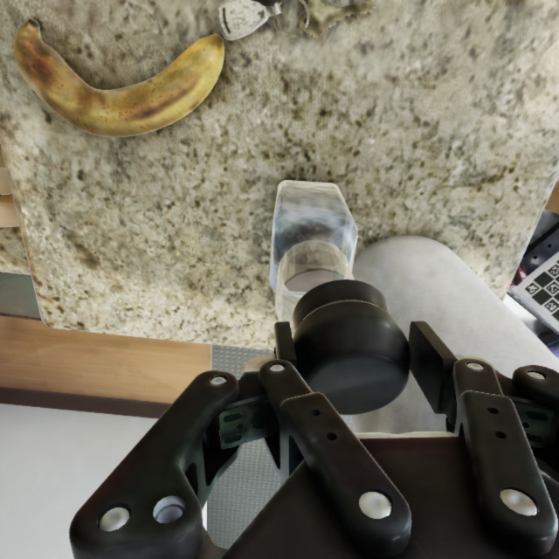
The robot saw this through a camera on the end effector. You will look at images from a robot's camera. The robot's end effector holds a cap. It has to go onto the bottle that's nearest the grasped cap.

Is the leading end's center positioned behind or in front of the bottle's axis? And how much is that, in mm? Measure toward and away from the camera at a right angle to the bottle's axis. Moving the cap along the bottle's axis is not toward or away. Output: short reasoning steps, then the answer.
Leading end at [340, 316], bottle at [317, 307]
Gap along the axis ≈ 6.3 mm
Pushed straight on, it lands at [338, 309]
Its miss has a component of 5.0 px away from the viewer
Scale that way ≈ 1.64 px/mm
Offset = 5.0 / 1.64 = 3.0 mm
So: 3.0 mm behind
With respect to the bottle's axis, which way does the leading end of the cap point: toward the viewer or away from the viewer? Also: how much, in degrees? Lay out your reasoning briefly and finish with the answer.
If it were straight, the cap would be seen about 34° from end-on
It's seen about 45° from end-on
Its tail end leans 45 - 34 = 11° away from the viewer, so its leading end points toward the viewer
So: 11° toward
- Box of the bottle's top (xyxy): [276, 270, 359, 341]
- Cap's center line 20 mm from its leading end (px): [346, 346]
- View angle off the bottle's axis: 32°
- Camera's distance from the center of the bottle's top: 19.2 cm
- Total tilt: 11°
